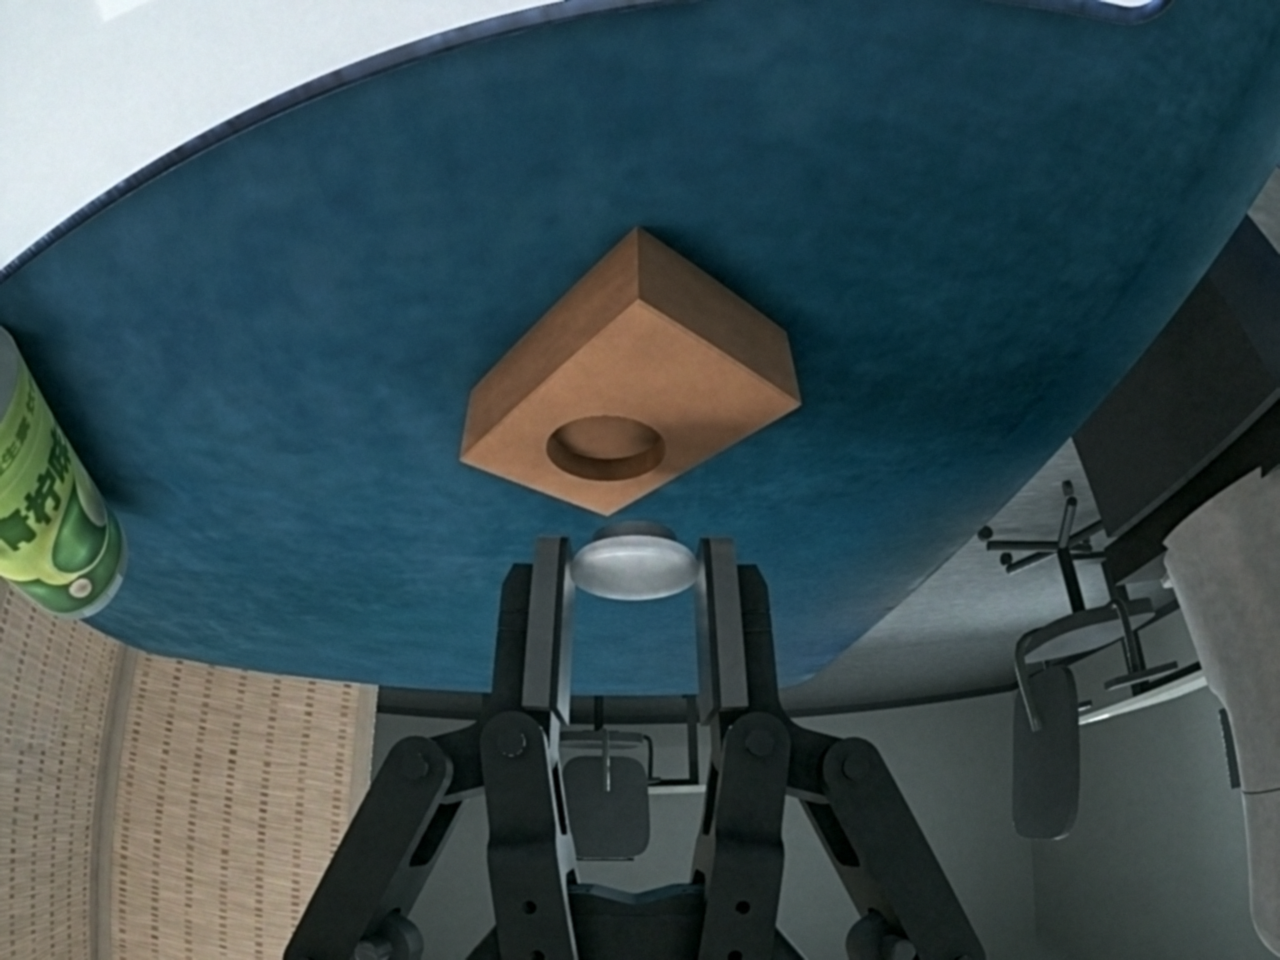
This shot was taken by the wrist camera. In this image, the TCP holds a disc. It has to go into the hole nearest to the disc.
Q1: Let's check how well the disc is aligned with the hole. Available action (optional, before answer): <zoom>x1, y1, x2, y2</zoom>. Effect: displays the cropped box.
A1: <zoom>500, 330, 800, 630</zoom>
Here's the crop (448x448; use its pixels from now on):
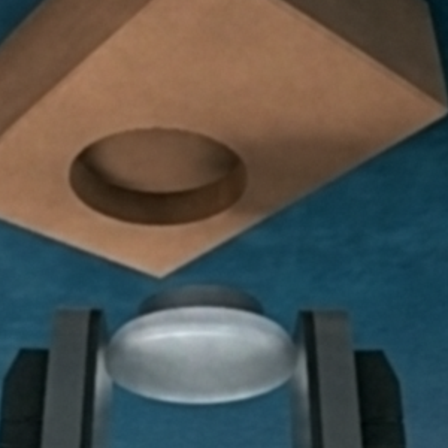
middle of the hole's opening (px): (158, 180)
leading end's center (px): (200, 314)
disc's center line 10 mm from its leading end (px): (201, 376)
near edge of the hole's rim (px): (156, 127)
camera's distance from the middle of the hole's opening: 15.4 cm
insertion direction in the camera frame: [-0.01, -0.86, 0.50]
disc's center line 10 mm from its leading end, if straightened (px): (200, 376)
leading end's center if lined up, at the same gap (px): (156, 320)
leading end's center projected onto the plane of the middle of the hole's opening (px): (198, 173)

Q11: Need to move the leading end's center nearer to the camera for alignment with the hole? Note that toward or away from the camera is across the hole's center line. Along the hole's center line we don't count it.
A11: no

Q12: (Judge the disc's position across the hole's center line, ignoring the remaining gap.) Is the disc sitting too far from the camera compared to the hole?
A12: No
